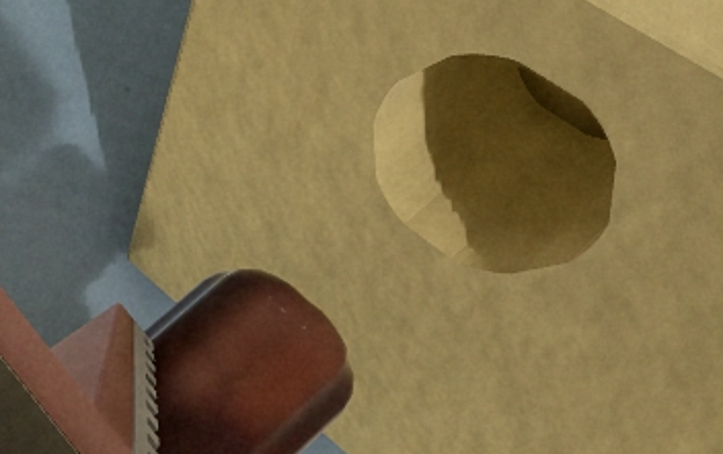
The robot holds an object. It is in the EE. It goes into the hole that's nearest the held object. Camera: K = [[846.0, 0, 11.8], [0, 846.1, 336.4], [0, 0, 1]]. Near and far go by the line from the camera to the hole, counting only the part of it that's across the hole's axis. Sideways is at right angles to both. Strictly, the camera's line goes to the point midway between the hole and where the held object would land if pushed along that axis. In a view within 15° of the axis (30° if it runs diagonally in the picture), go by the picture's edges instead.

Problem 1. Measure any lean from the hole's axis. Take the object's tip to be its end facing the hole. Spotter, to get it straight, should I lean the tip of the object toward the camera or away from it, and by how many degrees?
Away from the camera, 11°
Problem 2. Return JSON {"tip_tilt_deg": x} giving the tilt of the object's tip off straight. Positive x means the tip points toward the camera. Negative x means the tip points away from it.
{"tip_tilt_deg": 11}
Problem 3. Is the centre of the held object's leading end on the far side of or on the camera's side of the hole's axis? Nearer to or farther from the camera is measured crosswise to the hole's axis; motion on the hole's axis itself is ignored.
Far side
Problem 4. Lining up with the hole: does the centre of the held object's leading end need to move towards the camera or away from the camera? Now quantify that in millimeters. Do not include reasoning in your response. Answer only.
19.9 mm towards
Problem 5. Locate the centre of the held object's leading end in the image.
(296, 322)
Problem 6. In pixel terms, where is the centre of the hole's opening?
(481, 170)
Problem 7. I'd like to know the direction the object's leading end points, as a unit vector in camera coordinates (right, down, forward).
[0.76, -0.63, 0.17]
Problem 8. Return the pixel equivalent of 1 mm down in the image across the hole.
7.9
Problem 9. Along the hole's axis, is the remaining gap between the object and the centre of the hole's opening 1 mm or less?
No
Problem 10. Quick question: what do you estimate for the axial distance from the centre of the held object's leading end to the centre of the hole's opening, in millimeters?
22.6
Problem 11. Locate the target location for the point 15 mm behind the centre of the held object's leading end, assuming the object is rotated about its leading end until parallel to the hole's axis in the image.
(226, 384)
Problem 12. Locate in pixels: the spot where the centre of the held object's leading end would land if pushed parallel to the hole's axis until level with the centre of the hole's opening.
(391, 239)
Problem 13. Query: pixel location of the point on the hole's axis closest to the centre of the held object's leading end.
(376, 263)
